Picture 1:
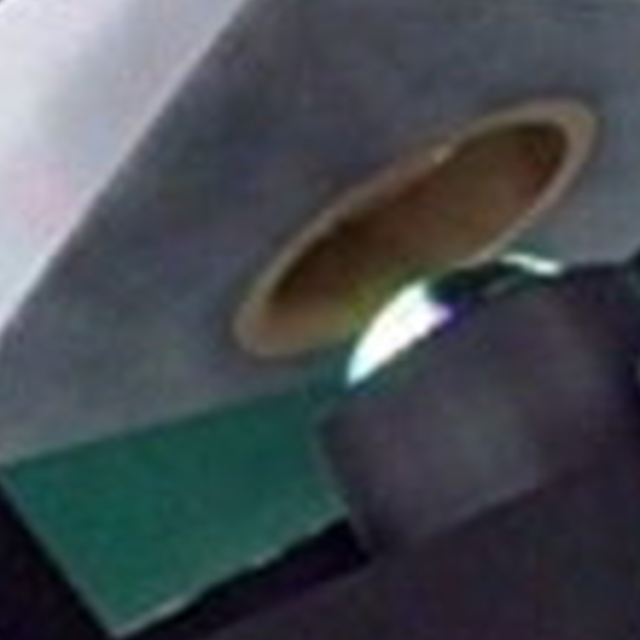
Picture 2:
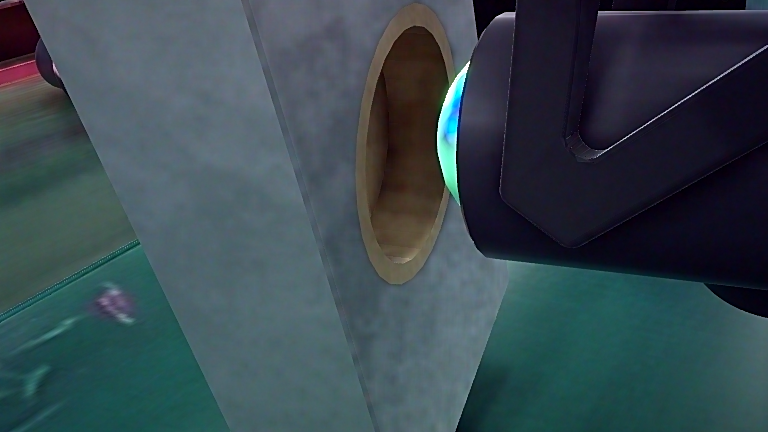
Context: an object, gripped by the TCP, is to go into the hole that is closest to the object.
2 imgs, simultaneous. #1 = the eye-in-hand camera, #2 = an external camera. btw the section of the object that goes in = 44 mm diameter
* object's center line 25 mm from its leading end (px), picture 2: (580, 141)
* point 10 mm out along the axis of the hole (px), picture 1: (461, 300)
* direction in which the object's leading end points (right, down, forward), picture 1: [-0.44, -0.85, 0.28]
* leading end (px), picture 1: (432, 285)
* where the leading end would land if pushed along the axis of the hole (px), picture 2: (410, 131)
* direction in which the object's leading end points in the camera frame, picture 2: [-0.89, -0.09, 0.44]
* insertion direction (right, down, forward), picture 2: [-0.92, -0.10, 0.37]
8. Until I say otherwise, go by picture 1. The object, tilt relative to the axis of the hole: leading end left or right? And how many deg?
4 degrees right
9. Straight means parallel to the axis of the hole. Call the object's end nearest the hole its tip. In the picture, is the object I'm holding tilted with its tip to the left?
No
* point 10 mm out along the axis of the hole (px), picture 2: (463, 150)
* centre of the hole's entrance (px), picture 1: (419, 235)
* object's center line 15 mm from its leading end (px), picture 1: (490, 390)
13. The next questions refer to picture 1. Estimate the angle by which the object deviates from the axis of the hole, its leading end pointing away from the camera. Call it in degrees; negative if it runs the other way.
+1
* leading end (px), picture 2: (446, 134)
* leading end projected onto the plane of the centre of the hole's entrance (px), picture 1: (402, 238)
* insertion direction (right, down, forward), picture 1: [-0.51, -0.82, 0.27]
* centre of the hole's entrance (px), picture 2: (413, 146)
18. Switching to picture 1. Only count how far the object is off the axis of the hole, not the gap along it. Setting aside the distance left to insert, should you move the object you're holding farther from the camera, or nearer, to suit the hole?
Farther
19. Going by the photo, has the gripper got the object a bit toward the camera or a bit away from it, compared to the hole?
A bit toward the camera, 3 mm.
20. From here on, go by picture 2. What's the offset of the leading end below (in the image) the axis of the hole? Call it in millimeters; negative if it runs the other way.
-3
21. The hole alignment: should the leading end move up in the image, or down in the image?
down
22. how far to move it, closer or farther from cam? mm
farther, 2 mm
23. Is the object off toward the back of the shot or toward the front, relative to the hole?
Toward the front
